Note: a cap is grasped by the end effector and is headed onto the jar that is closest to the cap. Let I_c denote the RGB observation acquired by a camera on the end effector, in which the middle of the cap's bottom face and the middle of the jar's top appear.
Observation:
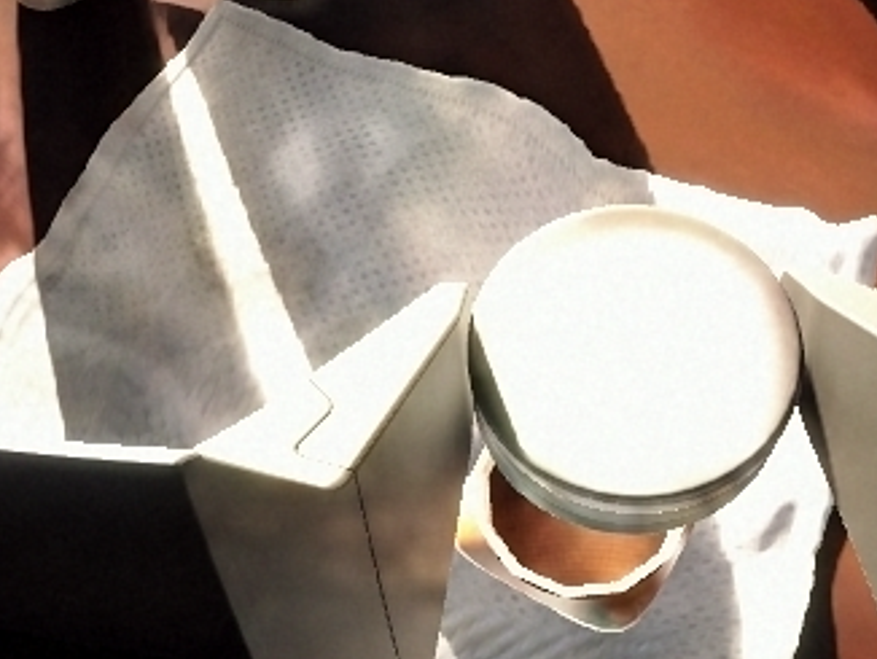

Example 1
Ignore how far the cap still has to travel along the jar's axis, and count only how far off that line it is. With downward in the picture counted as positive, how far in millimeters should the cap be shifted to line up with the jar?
+10.9 mm

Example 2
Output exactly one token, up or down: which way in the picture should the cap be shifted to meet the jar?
down

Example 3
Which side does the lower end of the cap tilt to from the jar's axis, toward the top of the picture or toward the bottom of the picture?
Down

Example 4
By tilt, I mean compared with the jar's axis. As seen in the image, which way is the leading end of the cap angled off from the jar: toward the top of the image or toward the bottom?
bottom
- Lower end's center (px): [630, 383]
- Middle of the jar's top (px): [583, 487]
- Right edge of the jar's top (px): [695, 484]
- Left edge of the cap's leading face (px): [472, 383]
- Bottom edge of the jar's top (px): [584, 597]
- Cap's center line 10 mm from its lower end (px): [636, 349]
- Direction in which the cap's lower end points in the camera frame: [0.01, 0.63, 0.78]

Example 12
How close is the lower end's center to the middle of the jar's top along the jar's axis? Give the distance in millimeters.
Unclear when looking along the axis: roughly 20 to 34 mm. A look from the side would settle it.
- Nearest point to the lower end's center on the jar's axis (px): [584, 464]
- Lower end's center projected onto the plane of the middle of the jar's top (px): [621, 421]
